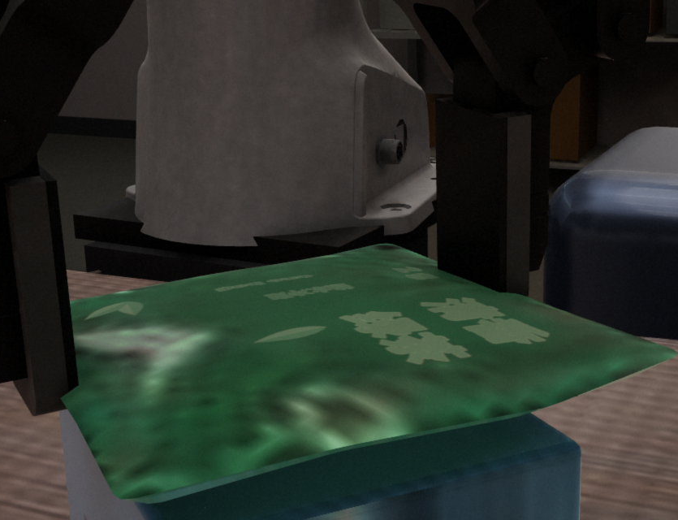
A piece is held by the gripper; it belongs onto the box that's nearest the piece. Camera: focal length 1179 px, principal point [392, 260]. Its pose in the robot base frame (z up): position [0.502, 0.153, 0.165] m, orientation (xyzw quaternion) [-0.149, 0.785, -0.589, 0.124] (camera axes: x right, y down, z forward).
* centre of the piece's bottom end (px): [305, 353]
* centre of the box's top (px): [293, 398]
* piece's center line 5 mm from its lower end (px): [303, 325]
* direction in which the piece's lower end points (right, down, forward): [0.05, 0.97, 0.25]
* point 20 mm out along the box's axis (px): [289, 290]
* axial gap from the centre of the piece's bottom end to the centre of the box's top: 10.1 mm
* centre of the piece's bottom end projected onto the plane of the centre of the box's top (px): [307, 407]
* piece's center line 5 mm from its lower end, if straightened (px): [304, 325]

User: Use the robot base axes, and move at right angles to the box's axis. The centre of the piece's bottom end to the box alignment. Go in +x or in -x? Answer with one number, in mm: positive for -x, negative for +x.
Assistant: -4.2

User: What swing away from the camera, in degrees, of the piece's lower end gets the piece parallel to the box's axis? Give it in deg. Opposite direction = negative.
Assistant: 2

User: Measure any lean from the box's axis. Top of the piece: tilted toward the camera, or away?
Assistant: Away

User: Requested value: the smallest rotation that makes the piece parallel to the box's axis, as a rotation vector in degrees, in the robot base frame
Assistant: [-1, -3, 0]

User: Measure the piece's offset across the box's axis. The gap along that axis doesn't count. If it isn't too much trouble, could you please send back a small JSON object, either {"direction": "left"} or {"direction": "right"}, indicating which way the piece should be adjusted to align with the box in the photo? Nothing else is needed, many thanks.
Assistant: {"direction": "left"}

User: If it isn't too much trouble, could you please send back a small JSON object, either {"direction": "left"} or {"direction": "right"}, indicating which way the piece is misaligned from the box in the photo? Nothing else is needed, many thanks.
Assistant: {"direction": "right"}

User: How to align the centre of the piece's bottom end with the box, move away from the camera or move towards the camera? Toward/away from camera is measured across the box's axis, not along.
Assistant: away

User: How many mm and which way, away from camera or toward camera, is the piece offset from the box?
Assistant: 4.4 mm toward the camera.

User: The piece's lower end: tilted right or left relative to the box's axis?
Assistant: right

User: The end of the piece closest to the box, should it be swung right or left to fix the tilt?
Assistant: It should be swung left.

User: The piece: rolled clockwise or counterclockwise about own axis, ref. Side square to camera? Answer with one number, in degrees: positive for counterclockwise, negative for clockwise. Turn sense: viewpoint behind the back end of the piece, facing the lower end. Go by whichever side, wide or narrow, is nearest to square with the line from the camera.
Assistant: 21

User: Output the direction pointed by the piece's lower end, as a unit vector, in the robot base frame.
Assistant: [-0.04, 0.01, -1.00]
